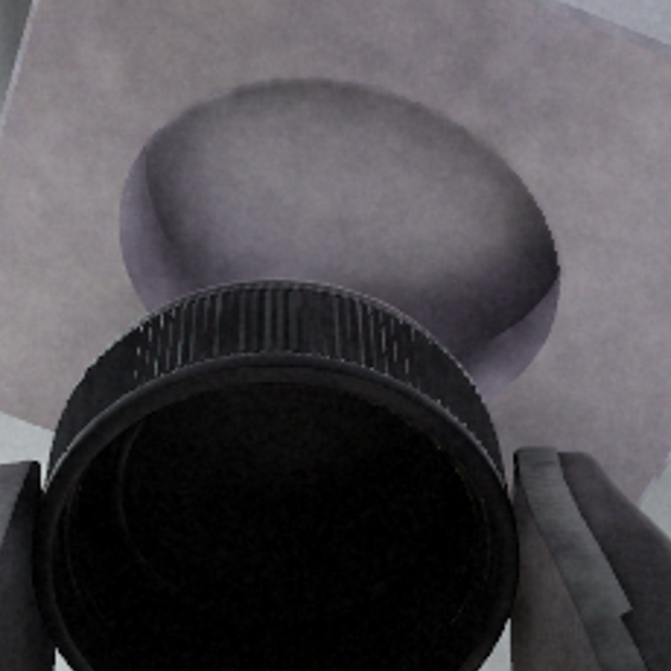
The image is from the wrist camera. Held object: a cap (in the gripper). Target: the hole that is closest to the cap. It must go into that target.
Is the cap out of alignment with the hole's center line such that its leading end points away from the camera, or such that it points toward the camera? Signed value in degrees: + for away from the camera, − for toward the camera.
15
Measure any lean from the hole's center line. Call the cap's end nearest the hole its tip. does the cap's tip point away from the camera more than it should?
yes
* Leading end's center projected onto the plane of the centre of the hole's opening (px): (333, 280)
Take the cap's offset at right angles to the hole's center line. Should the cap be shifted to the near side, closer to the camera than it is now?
Yes
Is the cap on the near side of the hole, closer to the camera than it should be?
No
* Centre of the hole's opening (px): (335, 263)
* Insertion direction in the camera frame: [0.22, -0.68, 0.70]
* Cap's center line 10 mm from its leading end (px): (275, 549)
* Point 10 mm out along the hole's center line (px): (305, 356)
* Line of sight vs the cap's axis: 33 deg
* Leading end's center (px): (275, 462)
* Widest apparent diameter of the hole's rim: 450 px
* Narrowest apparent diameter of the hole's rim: 334 px
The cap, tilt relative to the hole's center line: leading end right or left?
Left
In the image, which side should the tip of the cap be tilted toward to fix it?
Right
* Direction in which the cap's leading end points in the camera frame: [-0.01, -0.52, 0.85]
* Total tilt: 18 deg
